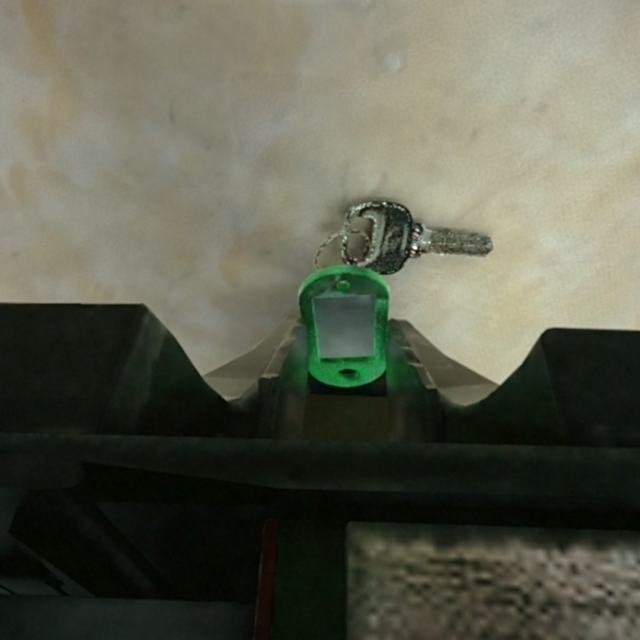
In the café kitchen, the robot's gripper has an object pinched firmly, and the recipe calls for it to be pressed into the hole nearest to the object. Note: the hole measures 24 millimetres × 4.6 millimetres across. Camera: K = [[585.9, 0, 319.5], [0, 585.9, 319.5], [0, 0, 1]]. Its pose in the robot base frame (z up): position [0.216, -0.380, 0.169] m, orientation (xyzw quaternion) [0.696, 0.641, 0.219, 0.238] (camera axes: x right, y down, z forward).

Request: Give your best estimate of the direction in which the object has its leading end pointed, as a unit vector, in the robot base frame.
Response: [0.97, -0.01, -0.24]
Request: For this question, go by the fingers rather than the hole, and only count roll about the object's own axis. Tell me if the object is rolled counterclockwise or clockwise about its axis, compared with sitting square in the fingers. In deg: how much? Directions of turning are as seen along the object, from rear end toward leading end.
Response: Counterclockwise, 3 degrees
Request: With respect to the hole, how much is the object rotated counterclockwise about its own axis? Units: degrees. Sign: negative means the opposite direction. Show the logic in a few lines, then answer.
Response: Across its leading end, its midline runs from [330, 384] to [365, 382]
Matched to the hole, that would run from [330, 382] to [365, 384]
So it's rolled about 6° counterclockwise
So: 6
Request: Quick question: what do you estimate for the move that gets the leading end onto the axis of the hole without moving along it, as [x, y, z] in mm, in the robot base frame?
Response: [0.1, -0.4, 0.3]
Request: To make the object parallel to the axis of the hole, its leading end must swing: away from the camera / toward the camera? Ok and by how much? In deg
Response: Away, 5 degrees
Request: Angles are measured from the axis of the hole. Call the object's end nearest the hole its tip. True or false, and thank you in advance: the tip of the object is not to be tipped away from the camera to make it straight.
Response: False
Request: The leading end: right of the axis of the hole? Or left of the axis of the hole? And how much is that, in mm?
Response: Right, 0.4 mm
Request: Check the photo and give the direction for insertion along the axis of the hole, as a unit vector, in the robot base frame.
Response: [0.95, 0.00, -0.32]
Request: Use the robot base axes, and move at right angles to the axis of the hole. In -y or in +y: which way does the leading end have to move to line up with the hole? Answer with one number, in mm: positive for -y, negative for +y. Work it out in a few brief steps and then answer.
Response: Move right ≈ -0.4 mm, along [-0.01, 1.00, -0.02]
Move away from the camera ≈ -0.3 mm, along [-0.32, -0.02, -0.95]
y: -0.4 × 1.0 + -0.3 × -0.02 = -0.4 mm
So: 0.4
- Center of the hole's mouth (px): [347, 388]
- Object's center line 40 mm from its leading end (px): [343, 294]
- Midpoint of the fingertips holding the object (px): [346, 313]
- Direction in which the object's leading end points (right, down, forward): [0.06, 0.62, 0.78]
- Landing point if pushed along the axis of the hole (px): [348, 387]
